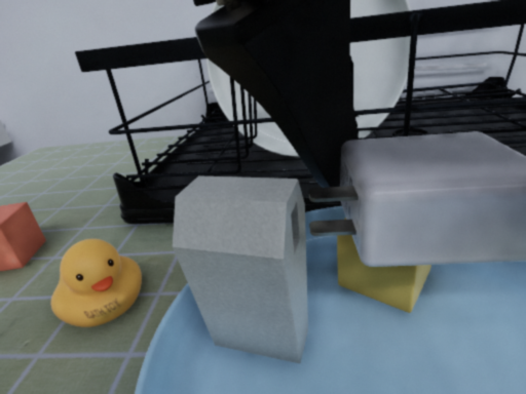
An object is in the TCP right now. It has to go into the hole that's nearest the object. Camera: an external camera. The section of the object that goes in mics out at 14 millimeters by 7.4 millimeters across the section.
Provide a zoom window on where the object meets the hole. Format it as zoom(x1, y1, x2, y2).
zoom(260, 90, 500, 330)
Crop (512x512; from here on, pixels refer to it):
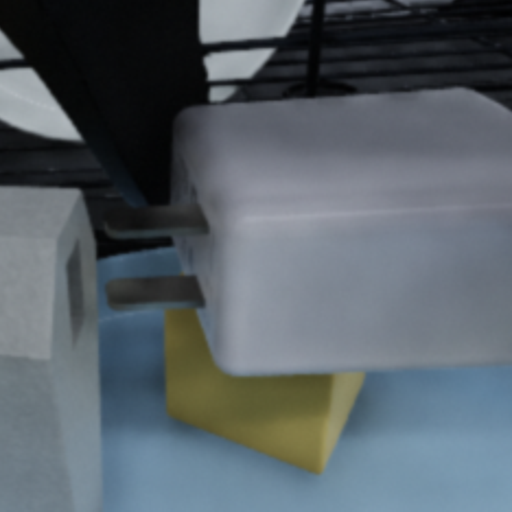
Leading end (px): [105, 260]
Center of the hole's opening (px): [76, 293]
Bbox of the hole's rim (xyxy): [65, 236, 84, 351]
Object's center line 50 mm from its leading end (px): [451, 243]
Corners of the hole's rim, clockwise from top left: [78, 236], [84, 318], [73, 351], [65, 265]
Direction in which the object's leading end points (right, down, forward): [-1.00, 0.05, 0.08]
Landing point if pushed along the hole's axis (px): [80, 258]
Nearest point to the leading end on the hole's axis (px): [102, 295]
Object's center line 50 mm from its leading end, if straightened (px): [491, 284]

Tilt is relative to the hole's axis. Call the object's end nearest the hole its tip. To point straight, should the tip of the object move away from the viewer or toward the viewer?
away

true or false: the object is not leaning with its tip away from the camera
true

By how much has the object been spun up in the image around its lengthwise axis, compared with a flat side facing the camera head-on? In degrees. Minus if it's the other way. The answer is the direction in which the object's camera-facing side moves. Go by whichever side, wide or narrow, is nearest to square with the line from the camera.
-31

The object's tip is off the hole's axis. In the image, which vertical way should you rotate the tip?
Up

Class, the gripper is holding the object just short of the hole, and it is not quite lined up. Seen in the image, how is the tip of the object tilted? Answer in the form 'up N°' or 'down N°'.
down 7°

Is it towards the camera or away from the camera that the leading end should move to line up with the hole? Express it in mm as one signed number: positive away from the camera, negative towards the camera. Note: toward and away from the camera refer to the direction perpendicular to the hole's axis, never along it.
-2
